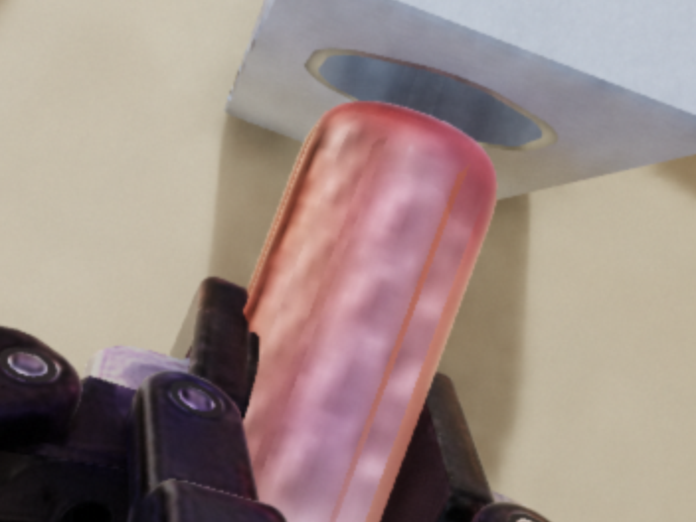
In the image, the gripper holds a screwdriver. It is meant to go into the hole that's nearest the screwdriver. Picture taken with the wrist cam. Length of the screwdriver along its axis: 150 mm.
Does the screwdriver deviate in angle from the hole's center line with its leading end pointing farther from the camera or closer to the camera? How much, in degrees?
Closer, 1 degree
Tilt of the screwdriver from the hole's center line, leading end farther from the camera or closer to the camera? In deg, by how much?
Closer, 1 degree
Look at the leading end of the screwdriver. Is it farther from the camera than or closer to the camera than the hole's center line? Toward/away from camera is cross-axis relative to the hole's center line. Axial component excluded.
Closer
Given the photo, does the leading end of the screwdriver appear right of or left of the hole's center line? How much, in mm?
Left, 0.4 mm
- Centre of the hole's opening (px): [427, 102]
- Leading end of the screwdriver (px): [418, 118]
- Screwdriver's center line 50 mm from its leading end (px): [296, 448]
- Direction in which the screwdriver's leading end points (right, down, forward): [0.36, -0.93, 0.07]
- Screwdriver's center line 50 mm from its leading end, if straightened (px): [302, 451]
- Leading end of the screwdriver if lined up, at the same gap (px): [419, 124]
